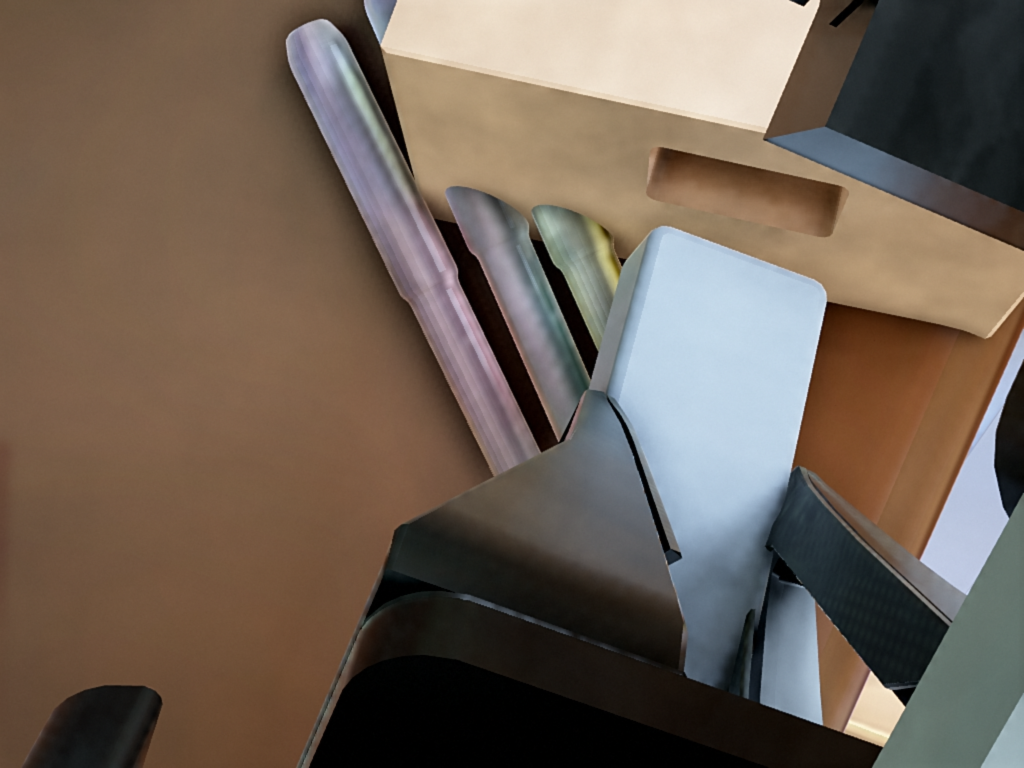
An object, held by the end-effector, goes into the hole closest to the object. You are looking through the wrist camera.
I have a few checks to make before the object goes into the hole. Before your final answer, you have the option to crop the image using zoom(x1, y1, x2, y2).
zoom(524, 50, 1024, 550)
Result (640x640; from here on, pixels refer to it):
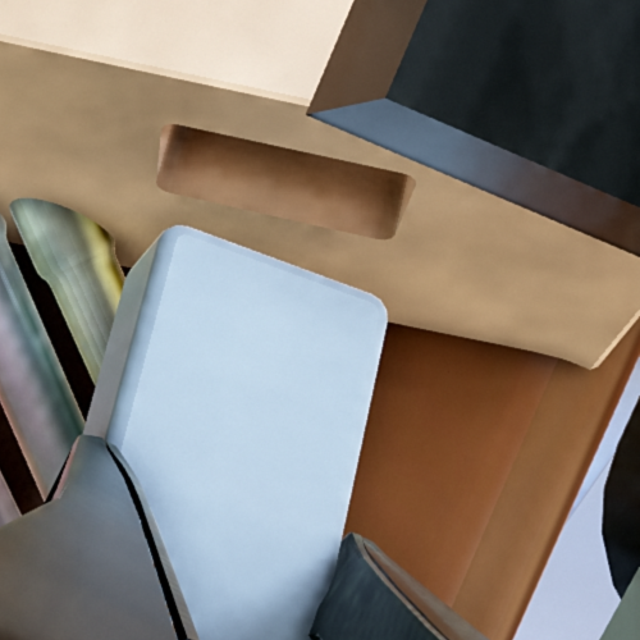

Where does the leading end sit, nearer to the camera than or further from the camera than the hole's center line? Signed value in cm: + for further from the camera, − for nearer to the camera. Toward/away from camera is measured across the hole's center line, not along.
0.5

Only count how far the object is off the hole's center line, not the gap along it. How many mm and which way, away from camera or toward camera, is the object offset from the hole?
5 mm away from the camera.

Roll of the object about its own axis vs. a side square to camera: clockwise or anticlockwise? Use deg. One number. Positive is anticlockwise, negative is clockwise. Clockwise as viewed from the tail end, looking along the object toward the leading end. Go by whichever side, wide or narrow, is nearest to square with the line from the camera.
-17

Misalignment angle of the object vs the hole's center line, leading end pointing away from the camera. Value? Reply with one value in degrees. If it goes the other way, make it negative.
0

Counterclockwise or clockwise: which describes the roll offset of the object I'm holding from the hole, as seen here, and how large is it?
Clockwise, 16°.

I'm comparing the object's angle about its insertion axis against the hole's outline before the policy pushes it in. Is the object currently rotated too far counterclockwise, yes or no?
No.

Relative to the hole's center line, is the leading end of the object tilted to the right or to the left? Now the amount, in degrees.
0°
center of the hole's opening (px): x=280, y=183
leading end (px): x=258, y=279
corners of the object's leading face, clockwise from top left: x=170, y=214, x=394, y=296, x=337, y=339, x=129, y=263
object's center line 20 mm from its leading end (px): x=216, y=449
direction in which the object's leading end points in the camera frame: [0.27, -0.91, 0.32]

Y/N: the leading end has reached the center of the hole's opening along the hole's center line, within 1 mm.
no
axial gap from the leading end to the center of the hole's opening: 0.9 cm
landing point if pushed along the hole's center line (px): x=276, y=204
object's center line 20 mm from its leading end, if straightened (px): x=215, y=449
